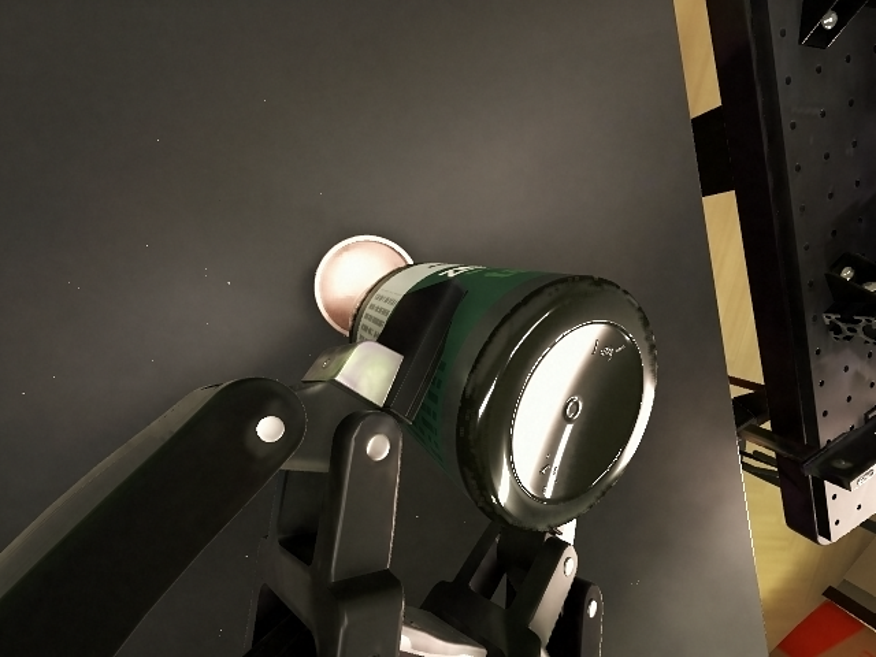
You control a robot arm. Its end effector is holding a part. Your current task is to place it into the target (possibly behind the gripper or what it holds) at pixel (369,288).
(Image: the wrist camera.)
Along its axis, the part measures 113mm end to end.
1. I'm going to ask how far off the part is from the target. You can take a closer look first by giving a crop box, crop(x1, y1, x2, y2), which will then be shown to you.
crop(230, 110, 680, 560)
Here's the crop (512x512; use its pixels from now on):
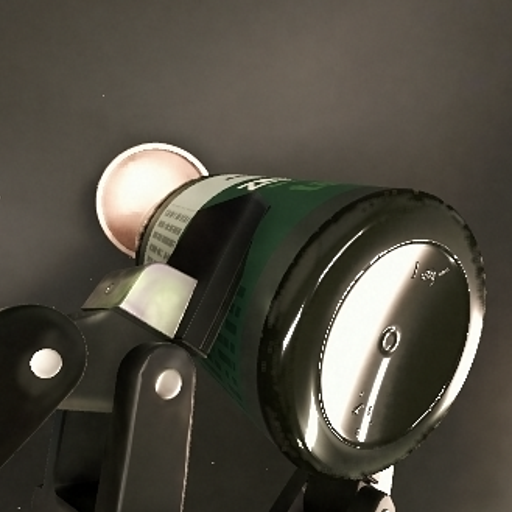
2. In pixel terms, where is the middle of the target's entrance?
[158, 204]
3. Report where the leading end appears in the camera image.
[188, 244]
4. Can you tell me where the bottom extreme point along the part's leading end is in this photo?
[187, 296]
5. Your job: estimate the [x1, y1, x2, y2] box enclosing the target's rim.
[101, 148, 212, 257]
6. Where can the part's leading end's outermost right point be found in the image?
[235, 240]
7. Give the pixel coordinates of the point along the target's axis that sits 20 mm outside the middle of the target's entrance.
[161, 205]
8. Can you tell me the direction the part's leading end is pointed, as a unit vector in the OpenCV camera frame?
[-0.49, -0.19, 0.85]
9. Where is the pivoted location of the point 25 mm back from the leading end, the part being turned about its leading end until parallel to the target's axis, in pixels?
[197, 252]
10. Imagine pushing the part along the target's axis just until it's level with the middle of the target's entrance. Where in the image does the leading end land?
[185, 242]
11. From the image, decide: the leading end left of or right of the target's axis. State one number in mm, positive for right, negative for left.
12
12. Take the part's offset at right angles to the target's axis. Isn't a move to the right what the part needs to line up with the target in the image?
No
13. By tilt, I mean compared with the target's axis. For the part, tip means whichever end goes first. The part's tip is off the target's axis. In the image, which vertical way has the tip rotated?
Up
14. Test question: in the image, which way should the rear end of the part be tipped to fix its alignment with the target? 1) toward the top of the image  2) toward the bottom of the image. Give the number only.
1
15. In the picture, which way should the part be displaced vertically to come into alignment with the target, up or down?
Up
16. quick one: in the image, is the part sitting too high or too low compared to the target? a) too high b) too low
b
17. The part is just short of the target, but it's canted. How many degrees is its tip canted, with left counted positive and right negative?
+15°
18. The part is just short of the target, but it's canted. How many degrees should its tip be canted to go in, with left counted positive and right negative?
-15°
